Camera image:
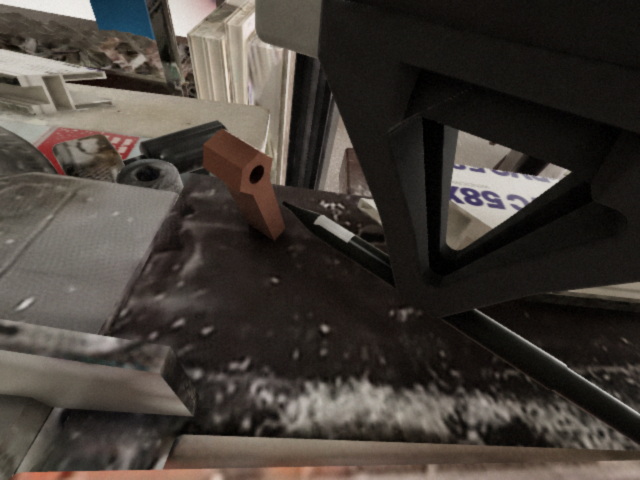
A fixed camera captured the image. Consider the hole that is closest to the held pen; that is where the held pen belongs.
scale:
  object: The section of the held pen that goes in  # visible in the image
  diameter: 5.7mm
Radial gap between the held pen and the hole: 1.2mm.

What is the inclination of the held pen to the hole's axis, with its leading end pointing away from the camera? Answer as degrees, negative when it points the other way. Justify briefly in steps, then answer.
If it were straight, the held pen would be seen about 64° from end-on
It's seen about 59° from end-on
Its tail end leans 64 - 59 = 5° closer to the camera, so its leading end points farther from the camera
So: 5

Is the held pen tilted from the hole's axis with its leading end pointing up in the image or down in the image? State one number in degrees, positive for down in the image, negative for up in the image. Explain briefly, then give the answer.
Leading end at [283, 202]
50 mm back along its center line: [390, 270]
If it were straight, that would be at [390, 272]
The difference has a component of 1.1 px up in the image
At about 2.85 px/mm, that's 1.1 / 2.85 = 0.4 mm
Its tail end leans asin(0.4 / 50) = 0° that way
So: 0

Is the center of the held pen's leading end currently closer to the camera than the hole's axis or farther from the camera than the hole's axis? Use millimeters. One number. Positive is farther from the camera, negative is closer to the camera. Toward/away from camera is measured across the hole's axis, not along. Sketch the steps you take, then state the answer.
Leading end at [283, 202], hole at [256, 174]
Gap along the axis ≈ 11.7 mm
Pushed straight in, it lands at [262, 189]
Its miss has a component of 12.0 px farther from the camera
Scale that way ≈ 1.37 px/mm
Offset = 12.0 / 1.37 = 8.8 mm
So: 8.8

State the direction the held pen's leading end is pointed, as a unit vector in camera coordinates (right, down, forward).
[-0.78, -0.51, 0.36]

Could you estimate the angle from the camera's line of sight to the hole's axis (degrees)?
57°
